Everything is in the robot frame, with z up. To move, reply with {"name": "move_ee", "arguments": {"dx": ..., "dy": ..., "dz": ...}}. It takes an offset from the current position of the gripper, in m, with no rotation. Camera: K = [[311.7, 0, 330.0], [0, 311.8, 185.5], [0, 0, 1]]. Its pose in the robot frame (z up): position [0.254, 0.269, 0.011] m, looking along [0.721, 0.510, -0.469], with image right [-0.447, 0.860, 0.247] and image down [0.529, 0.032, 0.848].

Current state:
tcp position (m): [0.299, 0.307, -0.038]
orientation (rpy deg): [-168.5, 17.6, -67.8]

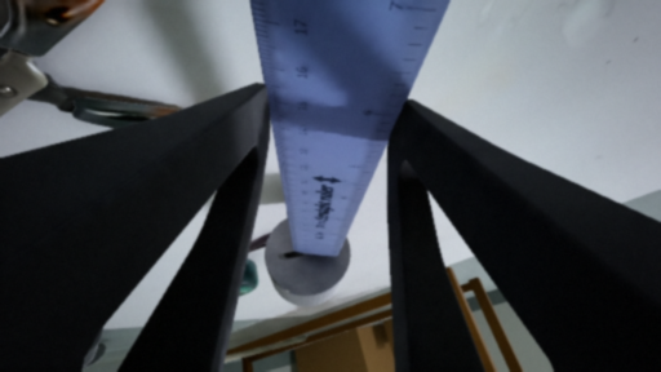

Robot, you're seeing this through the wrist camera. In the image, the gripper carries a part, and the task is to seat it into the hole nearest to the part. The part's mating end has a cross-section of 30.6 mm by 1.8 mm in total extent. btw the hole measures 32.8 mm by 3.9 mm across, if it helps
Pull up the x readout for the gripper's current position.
0.299 m

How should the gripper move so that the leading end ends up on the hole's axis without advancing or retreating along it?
{"name": "move_ee", "arguments": {"dx": 0.002, "dy": -0.004, "dz": -0.003}}
